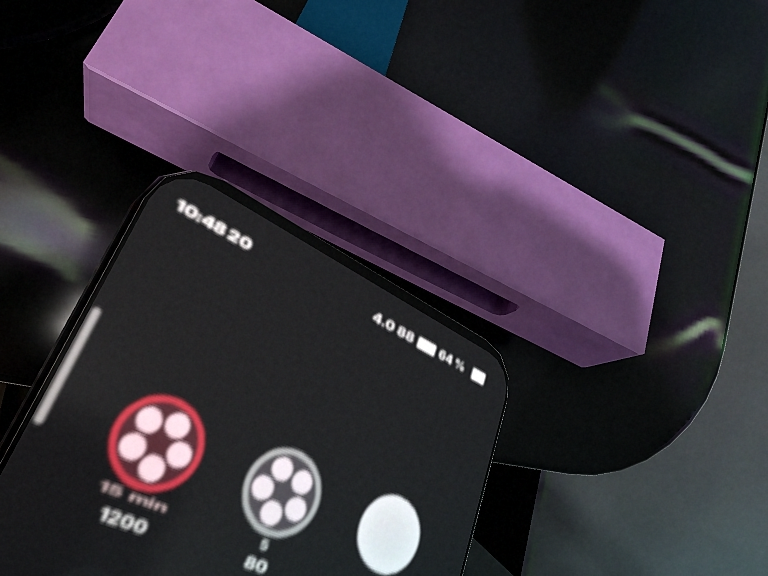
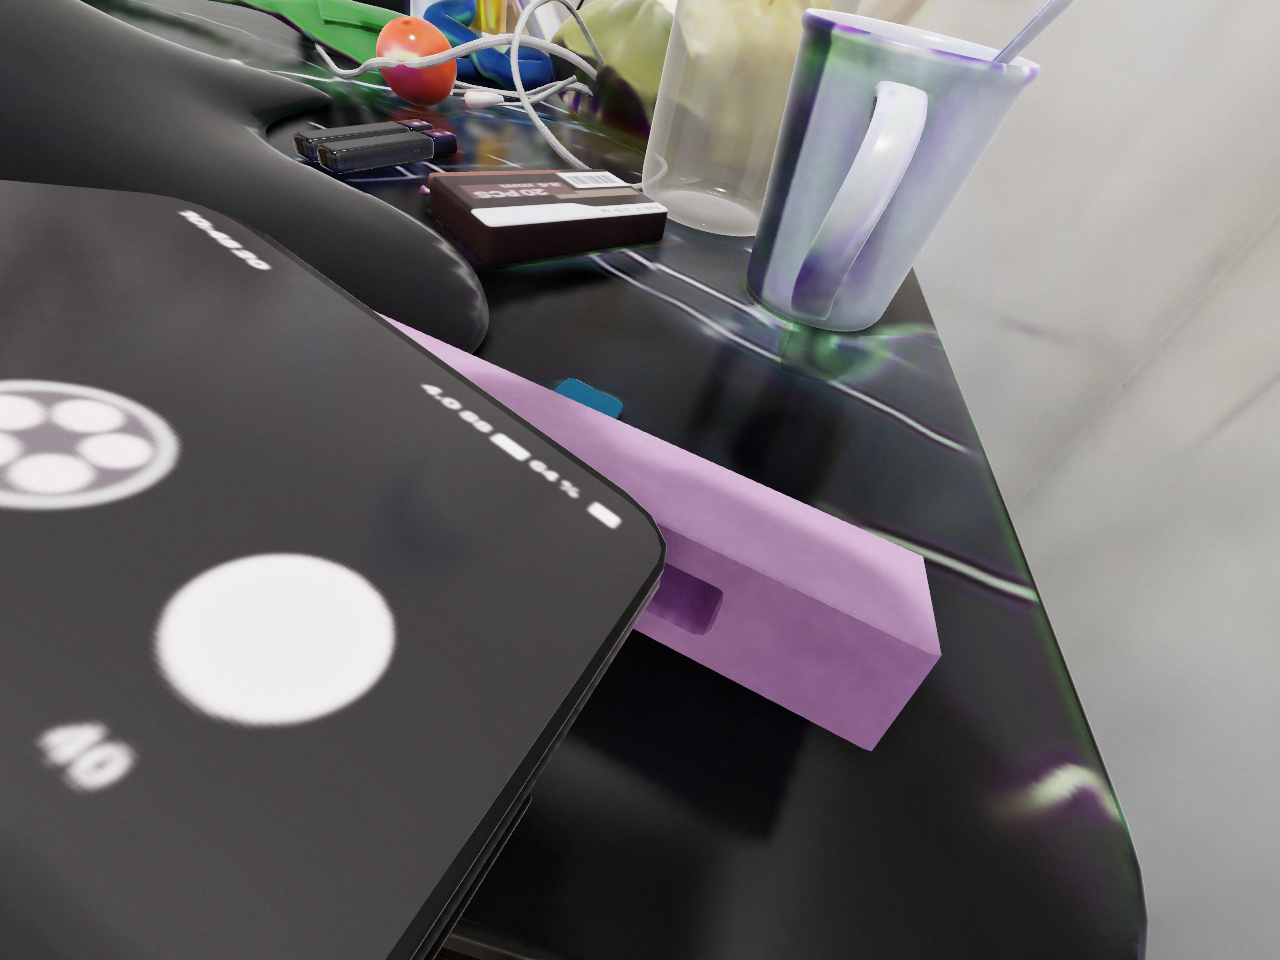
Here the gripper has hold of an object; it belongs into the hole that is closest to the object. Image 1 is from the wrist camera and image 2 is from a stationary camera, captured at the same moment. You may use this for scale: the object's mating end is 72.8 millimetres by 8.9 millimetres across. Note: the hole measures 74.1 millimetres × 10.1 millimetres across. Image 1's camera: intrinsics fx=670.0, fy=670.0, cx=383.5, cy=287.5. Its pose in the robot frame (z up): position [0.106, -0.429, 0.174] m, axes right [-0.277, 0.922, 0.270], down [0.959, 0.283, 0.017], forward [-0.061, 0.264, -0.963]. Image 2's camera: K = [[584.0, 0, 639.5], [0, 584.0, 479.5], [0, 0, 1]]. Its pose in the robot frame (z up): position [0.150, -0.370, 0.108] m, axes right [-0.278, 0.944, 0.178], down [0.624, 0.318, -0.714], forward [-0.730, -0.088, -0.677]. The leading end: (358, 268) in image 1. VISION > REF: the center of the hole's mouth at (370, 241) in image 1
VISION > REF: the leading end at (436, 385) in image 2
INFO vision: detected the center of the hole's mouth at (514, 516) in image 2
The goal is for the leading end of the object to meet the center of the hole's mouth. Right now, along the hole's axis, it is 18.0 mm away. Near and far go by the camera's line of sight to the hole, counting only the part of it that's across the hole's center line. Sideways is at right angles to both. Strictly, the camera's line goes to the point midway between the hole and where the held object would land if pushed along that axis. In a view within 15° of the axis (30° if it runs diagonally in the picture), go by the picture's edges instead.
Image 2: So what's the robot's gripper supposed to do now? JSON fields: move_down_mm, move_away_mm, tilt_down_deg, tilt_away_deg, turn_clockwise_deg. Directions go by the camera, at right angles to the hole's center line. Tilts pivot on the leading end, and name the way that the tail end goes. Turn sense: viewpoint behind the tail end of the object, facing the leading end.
{"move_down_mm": 21.4, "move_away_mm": 14.1, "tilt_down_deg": 0, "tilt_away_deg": 0, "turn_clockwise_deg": -12}
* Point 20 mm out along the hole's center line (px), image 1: (338, 324)
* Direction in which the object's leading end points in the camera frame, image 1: [0.31, -0.87, 0.38]
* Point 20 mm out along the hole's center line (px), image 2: (436, 572)
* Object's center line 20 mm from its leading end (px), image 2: (297, 425)
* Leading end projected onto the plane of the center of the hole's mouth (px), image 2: (513, 363)
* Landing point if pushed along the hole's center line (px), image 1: (391, 183)
